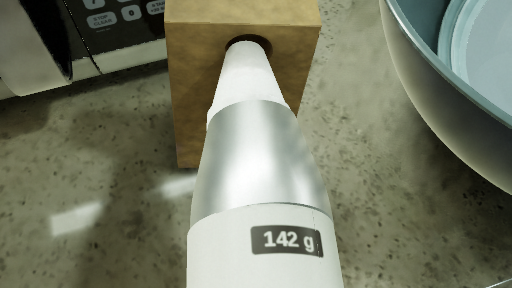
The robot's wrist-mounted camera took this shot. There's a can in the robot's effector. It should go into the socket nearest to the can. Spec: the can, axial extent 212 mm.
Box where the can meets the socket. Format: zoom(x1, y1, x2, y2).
zoom(140, 20, 350, 230)
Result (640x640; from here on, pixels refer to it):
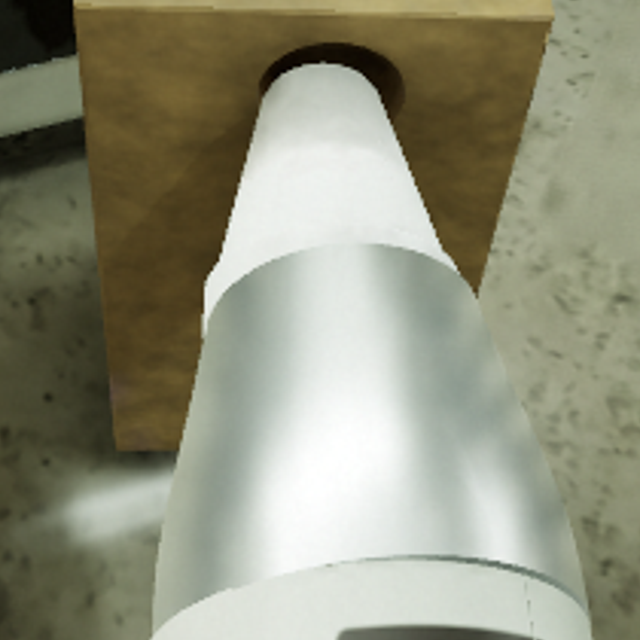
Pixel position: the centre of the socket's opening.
[331, 96]
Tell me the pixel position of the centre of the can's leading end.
[320, 94]
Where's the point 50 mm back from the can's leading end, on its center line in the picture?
[340, 363]
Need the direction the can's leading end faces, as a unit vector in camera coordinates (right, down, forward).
[-0.07, -0.84, 0.54]
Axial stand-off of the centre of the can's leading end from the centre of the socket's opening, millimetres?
2 mm
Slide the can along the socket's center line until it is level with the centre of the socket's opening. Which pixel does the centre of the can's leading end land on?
[319, 85]
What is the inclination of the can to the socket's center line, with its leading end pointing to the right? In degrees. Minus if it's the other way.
-0.2
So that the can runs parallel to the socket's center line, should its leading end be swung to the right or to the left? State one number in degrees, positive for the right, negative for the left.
0.2
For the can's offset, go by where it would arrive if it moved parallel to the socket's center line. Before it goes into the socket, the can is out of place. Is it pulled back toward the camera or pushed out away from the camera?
Pulled back
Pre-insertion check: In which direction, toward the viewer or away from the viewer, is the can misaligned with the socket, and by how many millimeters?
Toward the viewer, 3 mm
